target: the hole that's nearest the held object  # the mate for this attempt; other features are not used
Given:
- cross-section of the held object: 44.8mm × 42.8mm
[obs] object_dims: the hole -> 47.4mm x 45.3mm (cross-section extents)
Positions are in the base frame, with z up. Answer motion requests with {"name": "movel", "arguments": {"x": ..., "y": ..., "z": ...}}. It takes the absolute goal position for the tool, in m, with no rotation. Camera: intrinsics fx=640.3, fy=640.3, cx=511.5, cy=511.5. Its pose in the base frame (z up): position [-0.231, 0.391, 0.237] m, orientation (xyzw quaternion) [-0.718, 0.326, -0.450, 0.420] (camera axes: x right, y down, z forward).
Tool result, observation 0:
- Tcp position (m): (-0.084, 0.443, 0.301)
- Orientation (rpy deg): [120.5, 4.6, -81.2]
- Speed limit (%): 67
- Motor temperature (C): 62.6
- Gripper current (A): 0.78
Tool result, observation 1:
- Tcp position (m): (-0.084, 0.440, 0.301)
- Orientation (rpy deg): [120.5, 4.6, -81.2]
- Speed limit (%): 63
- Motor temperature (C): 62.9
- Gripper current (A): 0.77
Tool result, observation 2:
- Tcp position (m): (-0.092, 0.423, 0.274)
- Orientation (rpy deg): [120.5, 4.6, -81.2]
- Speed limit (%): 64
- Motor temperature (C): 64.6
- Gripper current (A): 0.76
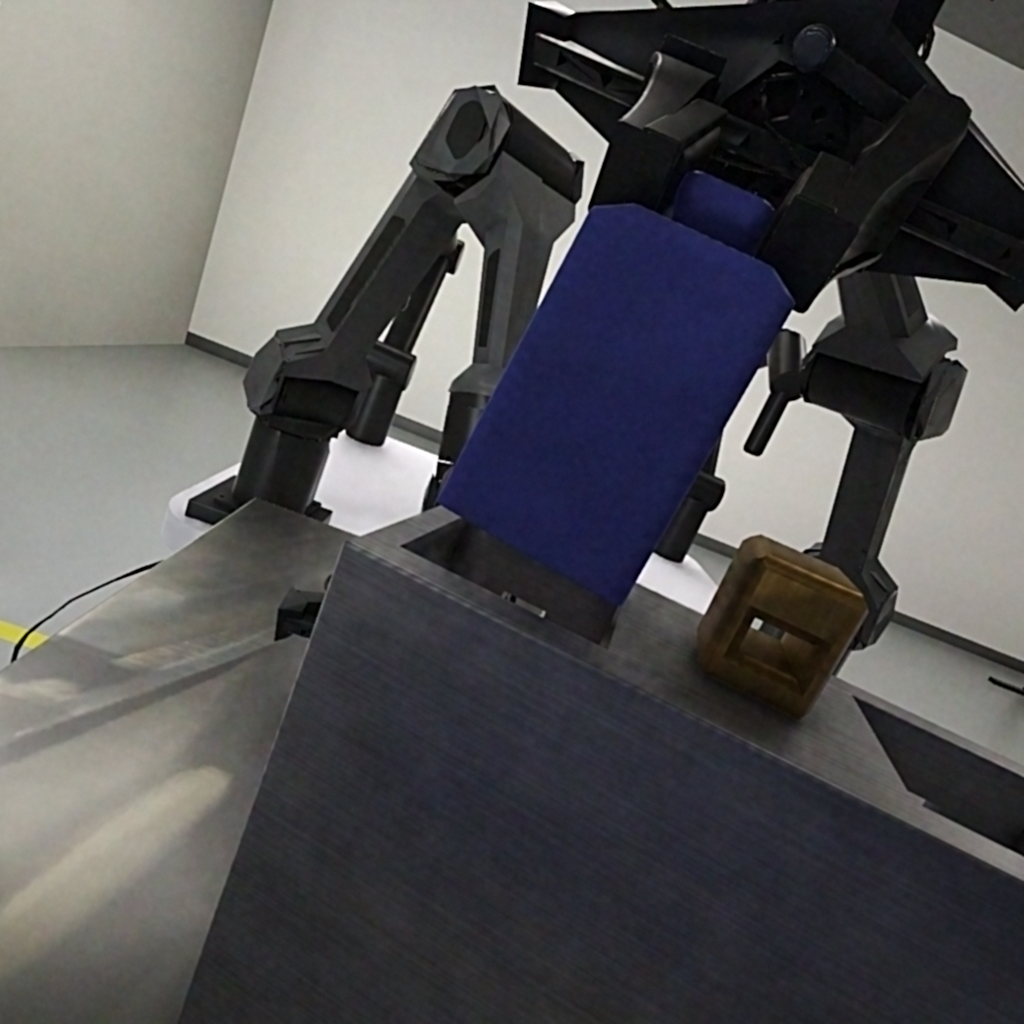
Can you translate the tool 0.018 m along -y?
{"name": "movel", "arguments": {"x": -0.092, "y": 0.405, "z": 0.274}}
